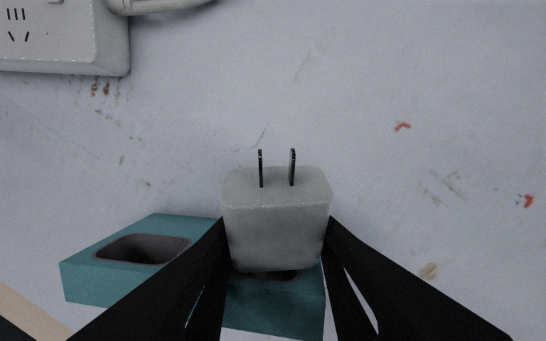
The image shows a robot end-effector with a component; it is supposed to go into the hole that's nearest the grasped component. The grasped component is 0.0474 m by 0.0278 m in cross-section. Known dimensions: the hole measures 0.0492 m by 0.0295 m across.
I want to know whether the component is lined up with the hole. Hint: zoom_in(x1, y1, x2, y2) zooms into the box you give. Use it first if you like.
zoom_in(130, 90, 350, 310)
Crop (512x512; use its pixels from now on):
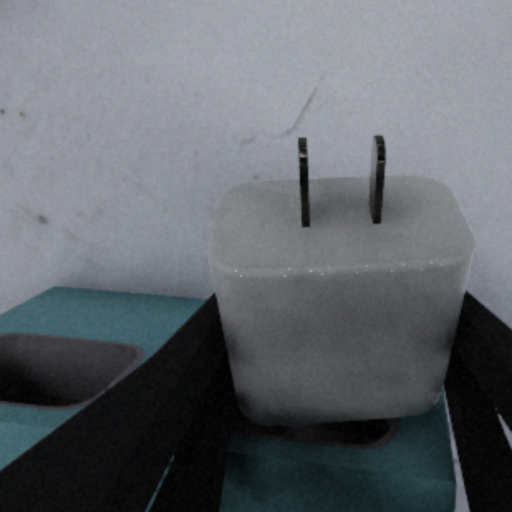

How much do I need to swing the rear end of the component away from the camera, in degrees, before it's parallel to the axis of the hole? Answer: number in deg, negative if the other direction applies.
24

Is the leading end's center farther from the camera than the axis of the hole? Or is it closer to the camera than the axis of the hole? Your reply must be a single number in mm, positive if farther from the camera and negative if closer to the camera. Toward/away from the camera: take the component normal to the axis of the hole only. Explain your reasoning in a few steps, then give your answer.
Leading end at (338, 370), hole at (292, 394)
Gap along the axis ≈ 7.1 mm
Pushed straight in, it lands at (337, 396)
Its miss has a component of 1.9 px closer to the camera
Scale that way ≈ 2.46 px/mm
Offset = 1.9 / 2.46 = 0.8 mm
Answer: -0.8

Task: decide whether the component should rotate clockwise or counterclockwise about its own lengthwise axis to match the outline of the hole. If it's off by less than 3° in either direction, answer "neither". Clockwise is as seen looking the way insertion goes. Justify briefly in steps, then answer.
Across its leading end, its midline runs from (242, 376) to (431, 365)
Matched to the hole, that would run from (246, 358) to (434, 384)
So it's rolled about 13° counterclockwise
Answer: clockwise

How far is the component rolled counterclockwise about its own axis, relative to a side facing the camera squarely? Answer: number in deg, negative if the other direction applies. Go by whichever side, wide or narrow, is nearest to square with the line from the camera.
5

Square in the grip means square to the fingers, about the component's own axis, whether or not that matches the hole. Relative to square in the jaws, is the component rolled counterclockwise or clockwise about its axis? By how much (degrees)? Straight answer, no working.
counterclockwise, 3°
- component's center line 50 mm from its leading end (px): (340, 209)
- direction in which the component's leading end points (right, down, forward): [0.00, 0.82, 0.57]
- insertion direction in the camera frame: [-0.02, 0.98, 0.18]
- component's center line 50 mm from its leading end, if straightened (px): (343, 169)
